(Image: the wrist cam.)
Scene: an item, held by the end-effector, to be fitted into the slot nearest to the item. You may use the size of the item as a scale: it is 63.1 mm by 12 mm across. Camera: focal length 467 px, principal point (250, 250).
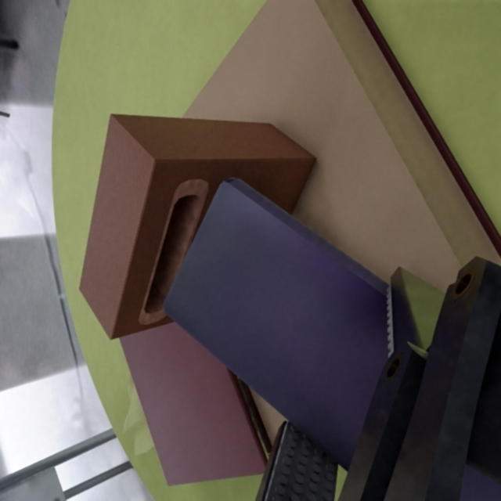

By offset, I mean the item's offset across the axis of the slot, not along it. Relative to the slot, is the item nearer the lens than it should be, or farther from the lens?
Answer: Nearer
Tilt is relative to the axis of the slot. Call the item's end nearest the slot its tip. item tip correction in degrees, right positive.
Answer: 10
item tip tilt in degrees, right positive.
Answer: -10
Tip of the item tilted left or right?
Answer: Left
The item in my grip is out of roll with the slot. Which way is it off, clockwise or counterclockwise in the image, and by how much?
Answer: Clockwise, by 8°.
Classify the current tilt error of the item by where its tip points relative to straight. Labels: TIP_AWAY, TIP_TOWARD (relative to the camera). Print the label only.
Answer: TIP_TOWARD
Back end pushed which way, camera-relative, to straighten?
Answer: Toward the camera.
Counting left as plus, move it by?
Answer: 10.7 mm
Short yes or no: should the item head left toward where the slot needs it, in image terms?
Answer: Yes
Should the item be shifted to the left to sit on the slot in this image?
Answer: Yes
